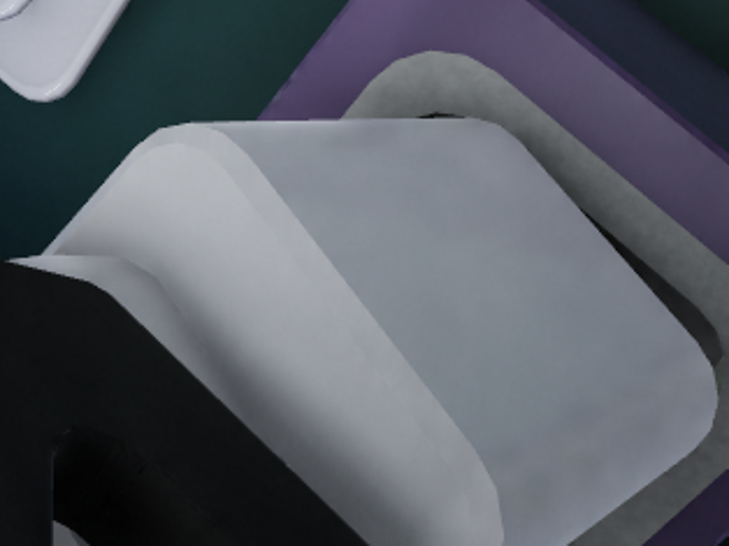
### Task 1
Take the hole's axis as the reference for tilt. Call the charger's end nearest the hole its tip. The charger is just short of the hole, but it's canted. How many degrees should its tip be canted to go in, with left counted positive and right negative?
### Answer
+11°
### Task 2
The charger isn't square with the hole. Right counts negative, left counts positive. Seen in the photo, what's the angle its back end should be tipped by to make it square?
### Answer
-11°
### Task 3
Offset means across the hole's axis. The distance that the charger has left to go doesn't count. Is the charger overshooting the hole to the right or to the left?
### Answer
right
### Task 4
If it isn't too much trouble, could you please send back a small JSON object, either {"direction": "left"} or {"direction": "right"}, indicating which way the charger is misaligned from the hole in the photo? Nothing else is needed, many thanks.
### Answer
{"direction": "right"}
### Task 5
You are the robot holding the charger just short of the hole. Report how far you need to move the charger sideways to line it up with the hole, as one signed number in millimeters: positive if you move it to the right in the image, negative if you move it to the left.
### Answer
-1.8 mm
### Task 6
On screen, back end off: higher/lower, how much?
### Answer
Higher, 8°
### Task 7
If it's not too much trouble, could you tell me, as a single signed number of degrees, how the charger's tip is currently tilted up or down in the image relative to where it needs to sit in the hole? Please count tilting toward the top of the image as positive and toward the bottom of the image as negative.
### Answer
-8°
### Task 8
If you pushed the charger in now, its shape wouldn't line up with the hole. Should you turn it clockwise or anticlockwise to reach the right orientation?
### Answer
Turn it anticlockwise.
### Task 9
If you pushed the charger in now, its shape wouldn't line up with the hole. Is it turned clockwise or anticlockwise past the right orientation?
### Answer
It's turned clockwise past it.
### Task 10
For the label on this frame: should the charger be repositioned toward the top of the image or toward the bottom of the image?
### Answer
Bottom
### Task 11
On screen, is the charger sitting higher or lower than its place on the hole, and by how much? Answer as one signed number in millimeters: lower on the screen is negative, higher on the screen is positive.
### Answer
+1.5 mm
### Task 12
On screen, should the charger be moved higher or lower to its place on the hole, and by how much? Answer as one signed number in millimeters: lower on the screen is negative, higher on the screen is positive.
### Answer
-1.5 mm
